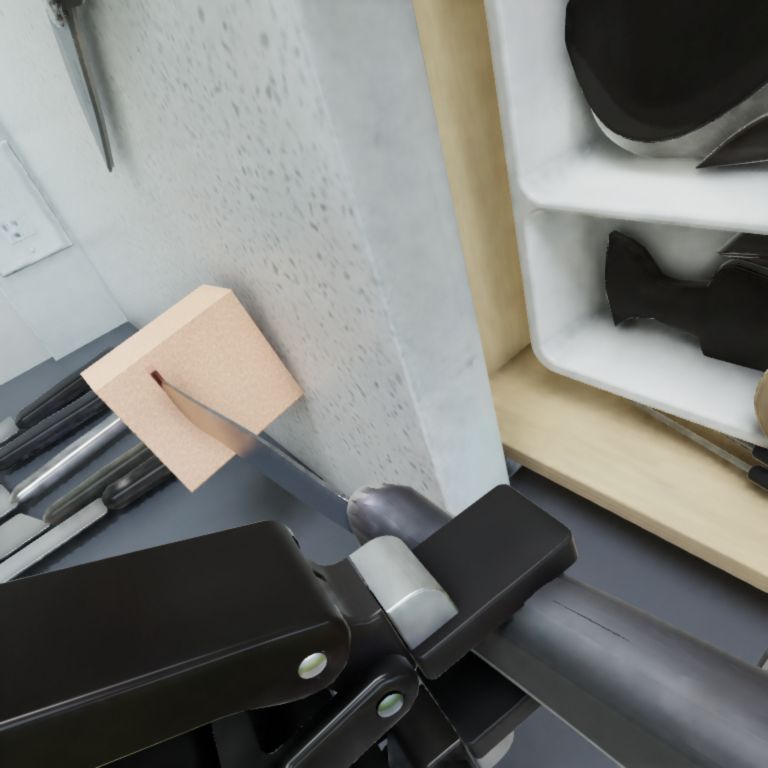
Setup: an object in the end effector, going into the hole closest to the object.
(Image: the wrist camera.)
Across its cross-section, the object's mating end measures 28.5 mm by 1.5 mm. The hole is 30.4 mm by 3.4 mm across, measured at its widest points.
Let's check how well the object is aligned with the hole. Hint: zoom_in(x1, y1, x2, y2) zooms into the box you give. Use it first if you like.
zoom_in(120, 350, 280, 510)
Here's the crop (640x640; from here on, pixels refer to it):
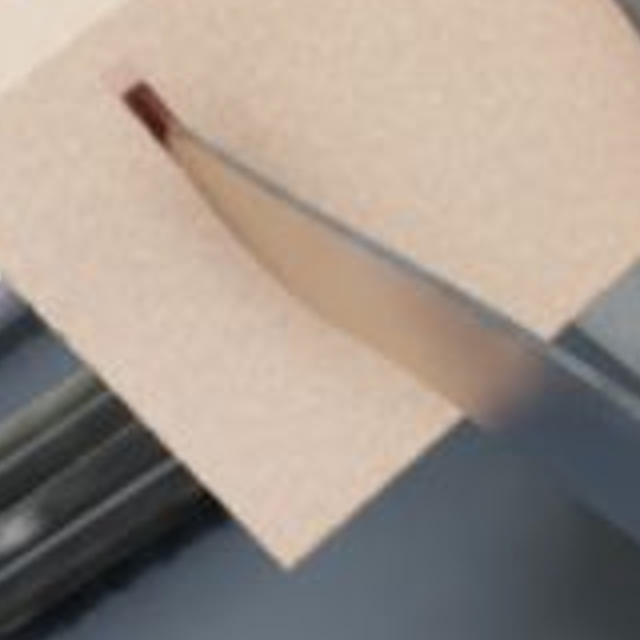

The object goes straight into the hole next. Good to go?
No. Tilt the object's back end 4 deg to the left, pivoting on its leading end. Turn it 3 deg anticlockwise, as seen from its back end. Move the object 1.0 mm to the right and 1.2 mm toward the top of the picture. Then guide it straight in.

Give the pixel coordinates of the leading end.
[204, 192]

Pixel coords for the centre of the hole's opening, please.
[211, 181]

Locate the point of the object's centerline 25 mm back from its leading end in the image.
[279, 240]

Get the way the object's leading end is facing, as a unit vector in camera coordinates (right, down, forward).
[-0.63, -0.20, 0.75]

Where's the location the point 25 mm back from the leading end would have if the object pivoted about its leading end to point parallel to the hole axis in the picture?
[265, 240]

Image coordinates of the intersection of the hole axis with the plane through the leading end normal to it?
[212, 181]

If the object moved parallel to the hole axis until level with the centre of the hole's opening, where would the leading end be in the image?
[203, 191]
